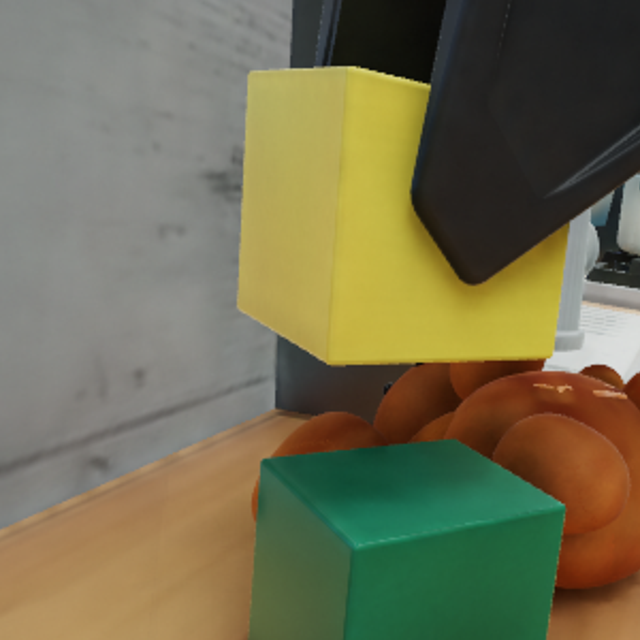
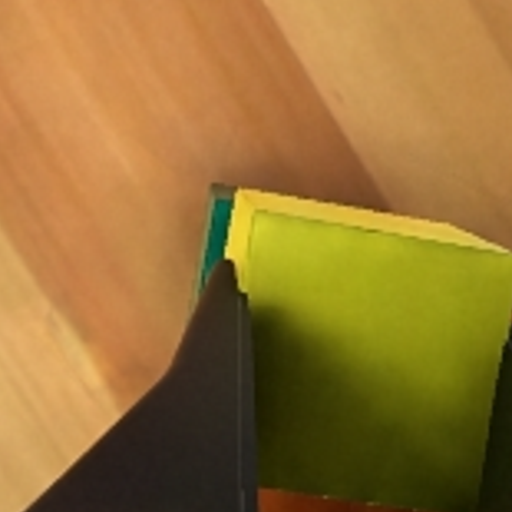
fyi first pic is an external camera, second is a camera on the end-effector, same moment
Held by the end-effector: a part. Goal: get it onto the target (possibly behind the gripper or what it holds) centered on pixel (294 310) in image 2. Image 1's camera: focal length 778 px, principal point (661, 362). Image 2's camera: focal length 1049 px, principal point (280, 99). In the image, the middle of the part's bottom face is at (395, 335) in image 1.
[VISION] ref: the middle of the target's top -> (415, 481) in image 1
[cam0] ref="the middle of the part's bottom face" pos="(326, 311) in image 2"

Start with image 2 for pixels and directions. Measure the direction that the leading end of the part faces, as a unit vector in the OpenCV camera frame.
[-0.10, 0.00, 0.99]
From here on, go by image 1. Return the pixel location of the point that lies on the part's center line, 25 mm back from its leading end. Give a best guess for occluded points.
(412, 131)
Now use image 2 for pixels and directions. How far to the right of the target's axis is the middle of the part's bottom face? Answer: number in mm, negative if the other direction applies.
2.1
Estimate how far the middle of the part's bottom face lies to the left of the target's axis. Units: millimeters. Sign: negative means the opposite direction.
-2.1
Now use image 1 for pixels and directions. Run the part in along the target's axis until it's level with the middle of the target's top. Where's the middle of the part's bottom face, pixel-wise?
(380, 481)
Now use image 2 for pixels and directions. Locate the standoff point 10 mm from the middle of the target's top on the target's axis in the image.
(302, 325)
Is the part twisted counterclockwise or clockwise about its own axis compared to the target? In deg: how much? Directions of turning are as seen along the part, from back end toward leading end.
clockwise, 1°
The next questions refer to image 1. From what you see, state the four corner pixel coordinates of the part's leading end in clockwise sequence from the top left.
(235, 310), (439, 313), (555, 359), (327, 367)
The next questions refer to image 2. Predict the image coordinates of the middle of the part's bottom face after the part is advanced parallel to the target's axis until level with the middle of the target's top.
(308, 284)
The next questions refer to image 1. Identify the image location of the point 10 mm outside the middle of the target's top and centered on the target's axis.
(422, 409)
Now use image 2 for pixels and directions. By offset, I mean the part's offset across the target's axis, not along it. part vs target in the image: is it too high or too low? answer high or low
high
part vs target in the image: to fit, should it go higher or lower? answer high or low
low
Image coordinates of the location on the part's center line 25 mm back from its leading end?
(360, 357)
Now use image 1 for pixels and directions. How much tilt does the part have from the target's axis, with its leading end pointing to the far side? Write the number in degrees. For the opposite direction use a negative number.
0
